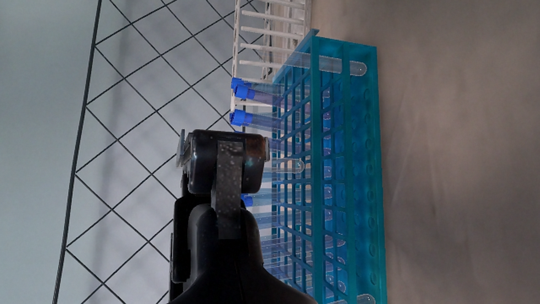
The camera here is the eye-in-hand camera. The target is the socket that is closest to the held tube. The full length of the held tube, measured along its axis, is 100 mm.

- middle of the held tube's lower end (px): (303, 166)
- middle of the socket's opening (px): (306, 166)
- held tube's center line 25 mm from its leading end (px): (275, 165)
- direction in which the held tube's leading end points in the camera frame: [0.94, 0.06, 0.33]
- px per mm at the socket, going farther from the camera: 0.5
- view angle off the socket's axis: 66°
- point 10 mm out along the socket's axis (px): (295, 166)
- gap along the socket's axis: 2 mm
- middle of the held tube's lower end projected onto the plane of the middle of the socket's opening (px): (305, 166)
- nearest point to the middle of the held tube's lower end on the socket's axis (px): (305, 166)

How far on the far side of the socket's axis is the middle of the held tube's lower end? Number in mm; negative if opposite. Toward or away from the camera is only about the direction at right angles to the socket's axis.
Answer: 3

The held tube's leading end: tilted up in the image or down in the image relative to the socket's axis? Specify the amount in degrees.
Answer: 1° down

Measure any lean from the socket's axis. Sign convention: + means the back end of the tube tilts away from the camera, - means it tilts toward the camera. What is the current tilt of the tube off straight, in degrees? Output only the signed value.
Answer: -3

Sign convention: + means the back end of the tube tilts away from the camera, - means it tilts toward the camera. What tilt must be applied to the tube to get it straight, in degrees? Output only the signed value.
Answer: +3
